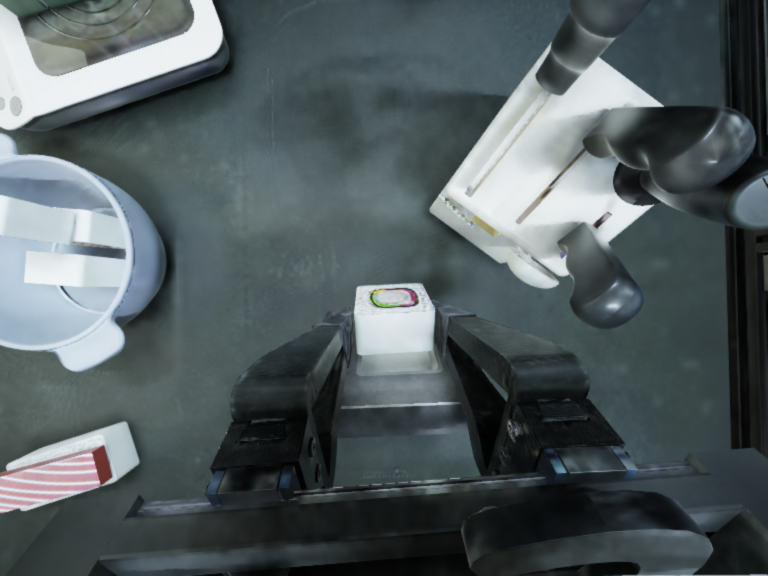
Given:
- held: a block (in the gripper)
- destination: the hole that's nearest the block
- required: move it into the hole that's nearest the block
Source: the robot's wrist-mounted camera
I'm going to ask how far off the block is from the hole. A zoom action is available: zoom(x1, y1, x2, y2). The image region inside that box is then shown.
zoom(320, 250, 490, 420)
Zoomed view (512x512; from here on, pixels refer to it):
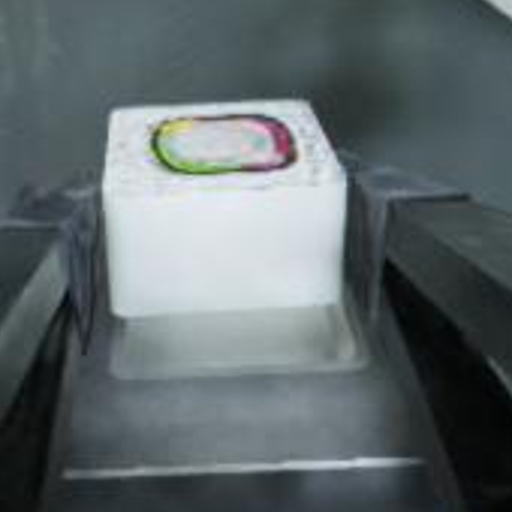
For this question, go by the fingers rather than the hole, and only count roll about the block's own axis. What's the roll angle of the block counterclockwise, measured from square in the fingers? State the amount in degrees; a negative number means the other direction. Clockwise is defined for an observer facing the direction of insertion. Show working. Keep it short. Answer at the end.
Across its leading end, its midline runs from (113, 257) to (322, 245)
Square in the fingers, that would run from (113, 256) to (322, 246)
So it's rolled about 1° counterclockwise
=> 1
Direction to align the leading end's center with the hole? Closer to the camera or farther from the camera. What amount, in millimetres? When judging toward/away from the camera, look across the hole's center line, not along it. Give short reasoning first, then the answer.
Leading end at (218, 251), hole at (233, 294)
Gap along the axis ≈ 10.7 mm
Pushed straight in, it lands at (219, 300)
Its miss has a component of 5.5 px closer to the camera
Scale that way ≈ 3.28 px/mm
Offset = 5.5 / 3.28 = 1.7 mm
=> 1.7 mm farther
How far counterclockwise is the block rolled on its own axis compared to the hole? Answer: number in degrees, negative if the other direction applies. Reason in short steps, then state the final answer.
Across its leading end, its midline runs from (113, 257) to (322, 245)
Matched to the hole, that would run from (113, 254) to (323, 247)
So it's rolled about 2° counterclockwise
=> 2
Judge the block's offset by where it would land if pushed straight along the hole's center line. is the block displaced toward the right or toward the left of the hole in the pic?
toward the left
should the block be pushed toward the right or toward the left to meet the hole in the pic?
toward the right
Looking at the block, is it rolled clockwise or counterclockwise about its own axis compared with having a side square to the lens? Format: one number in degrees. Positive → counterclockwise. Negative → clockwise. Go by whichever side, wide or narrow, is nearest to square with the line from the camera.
5
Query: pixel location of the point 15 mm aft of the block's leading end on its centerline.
(217, 177)
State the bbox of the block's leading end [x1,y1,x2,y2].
[111, 196, 346, 321]
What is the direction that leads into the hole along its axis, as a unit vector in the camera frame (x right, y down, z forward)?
[0.03, 0.91, 0.41]
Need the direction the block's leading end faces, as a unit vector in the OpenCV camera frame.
[0.02, 0.92, 0.39]
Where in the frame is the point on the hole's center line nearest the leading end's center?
(233, 246)
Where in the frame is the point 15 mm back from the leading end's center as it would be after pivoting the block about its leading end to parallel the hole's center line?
(217, 178)
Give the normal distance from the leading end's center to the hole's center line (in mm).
3.1
